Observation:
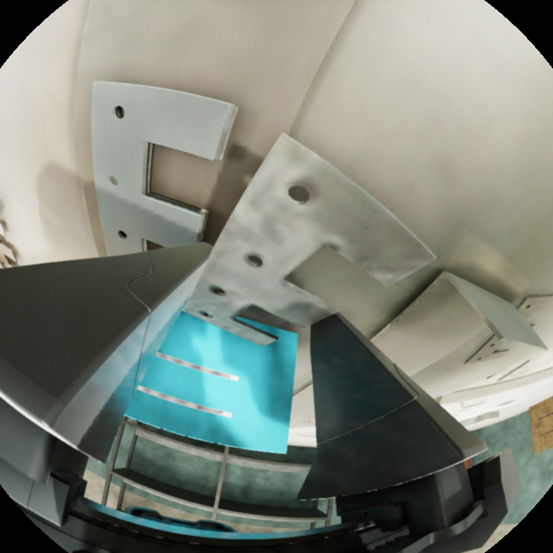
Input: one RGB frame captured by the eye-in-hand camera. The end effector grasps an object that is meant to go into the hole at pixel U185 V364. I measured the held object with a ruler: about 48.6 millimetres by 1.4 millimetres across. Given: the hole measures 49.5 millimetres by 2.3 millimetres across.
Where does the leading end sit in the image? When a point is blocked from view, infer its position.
(223, 328)
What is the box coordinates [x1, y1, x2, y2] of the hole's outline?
[141, 346, 231, 379]
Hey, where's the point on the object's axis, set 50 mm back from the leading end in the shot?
(265, 294)
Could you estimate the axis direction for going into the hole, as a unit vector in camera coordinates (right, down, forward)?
[-0.35, 0.59, 0.73]
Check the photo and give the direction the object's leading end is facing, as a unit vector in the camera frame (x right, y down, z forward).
[-0.49, 0.43, 0.76]
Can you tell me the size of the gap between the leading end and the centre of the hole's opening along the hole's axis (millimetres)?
9.1 mm
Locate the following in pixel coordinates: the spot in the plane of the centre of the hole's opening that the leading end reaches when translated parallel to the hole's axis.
(221, 334)
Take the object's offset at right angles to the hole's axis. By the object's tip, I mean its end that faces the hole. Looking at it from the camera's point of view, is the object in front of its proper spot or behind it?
behind
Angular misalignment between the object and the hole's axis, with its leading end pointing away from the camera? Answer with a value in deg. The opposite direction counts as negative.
7
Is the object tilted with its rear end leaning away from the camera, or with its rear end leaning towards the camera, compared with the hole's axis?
Towards
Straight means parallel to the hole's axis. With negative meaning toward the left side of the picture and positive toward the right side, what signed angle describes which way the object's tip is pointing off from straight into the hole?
-10°
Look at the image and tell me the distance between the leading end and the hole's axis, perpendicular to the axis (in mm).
26.9 mm
